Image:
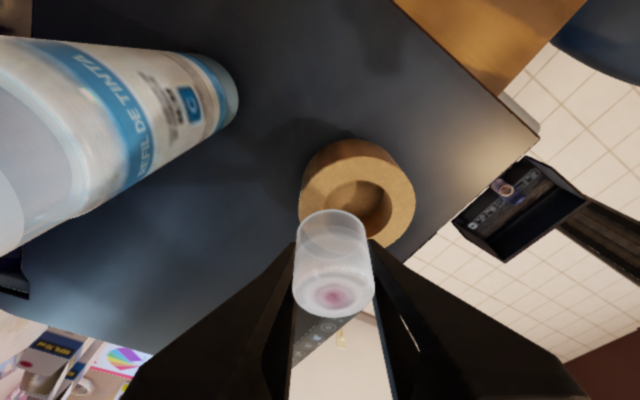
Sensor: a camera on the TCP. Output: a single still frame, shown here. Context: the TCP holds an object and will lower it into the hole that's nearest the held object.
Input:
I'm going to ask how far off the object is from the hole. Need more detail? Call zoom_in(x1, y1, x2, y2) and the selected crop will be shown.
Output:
zoom_in(240, 120, 440, 320)
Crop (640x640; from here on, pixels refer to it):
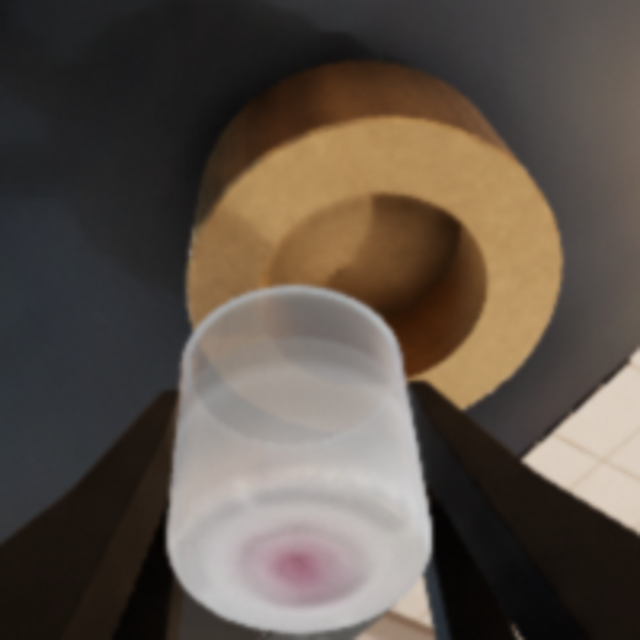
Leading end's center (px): (291, 373)
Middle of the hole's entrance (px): (372, 296)
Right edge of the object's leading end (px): (402, 359)
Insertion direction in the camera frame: [0.00, -0.50, 0.87]
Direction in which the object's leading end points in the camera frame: [0.01, -0.55, 0.84]

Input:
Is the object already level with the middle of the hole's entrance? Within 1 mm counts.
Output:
No
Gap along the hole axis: 13.4 mm
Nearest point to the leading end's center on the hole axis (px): (384, 343)
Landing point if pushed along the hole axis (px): (288, 325)
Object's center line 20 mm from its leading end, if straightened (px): (297, 464)

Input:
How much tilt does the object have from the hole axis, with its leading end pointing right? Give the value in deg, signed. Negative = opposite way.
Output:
1

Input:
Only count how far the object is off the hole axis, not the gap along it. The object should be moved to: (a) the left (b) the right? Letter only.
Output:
b

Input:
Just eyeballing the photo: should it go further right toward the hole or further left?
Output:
It should go further right.

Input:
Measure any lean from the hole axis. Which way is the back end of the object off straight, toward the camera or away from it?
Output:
Away from the camera, by 3°.

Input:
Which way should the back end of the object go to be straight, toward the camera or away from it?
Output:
Toward the camera, by 3°.

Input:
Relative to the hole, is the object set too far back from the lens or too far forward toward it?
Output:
Too far back from the lens, 3.5 mm.

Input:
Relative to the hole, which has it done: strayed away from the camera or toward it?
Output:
away
